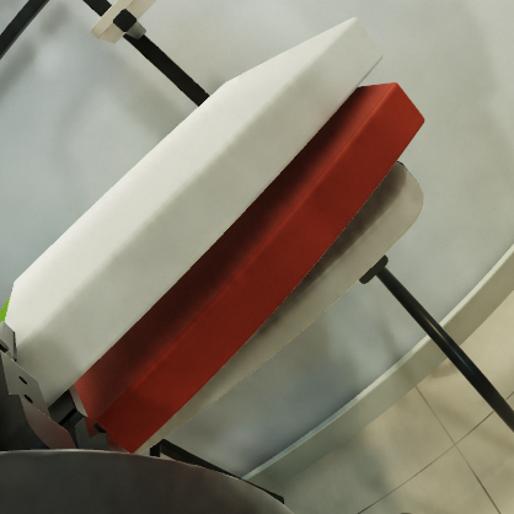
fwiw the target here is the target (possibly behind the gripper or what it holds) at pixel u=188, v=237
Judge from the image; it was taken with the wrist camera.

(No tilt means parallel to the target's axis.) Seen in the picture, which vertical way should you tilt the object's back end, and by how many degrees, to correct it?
Down, 6°

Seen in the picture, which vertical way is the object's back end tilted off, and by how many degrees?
Up, 6°

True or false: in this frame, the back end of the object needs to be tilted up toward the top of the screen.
False

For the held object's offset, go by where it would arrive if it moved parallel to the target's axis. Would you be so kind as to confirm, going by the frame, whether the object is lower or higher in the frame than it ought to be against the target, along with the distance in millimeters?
Higher, 9.0 mm
